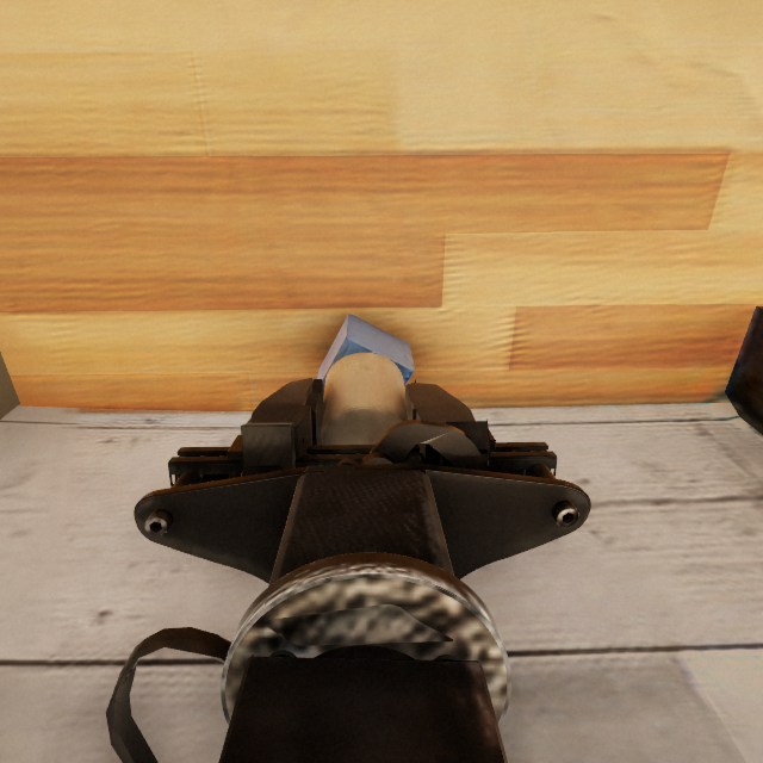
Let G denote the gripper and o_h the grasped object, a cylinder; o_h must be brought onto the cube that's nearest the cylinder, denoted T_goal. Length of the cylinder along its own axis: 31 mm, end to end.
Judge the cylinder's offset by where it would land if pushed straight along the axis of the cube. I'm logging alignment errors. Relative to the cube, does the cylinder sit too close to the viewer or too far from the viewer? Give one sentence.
It sits too close to the viewer.
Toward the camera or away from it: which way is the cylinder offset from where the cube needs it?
Toward
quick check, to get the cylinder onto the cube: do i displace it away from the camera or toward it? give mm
away from the camera, 4.8 mm
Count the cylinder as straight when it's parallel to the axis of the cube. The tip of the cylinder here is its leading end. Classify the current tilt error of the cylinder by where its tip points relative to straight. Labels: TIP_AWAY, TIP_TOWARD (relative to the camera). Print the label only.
TIP_TOWARD
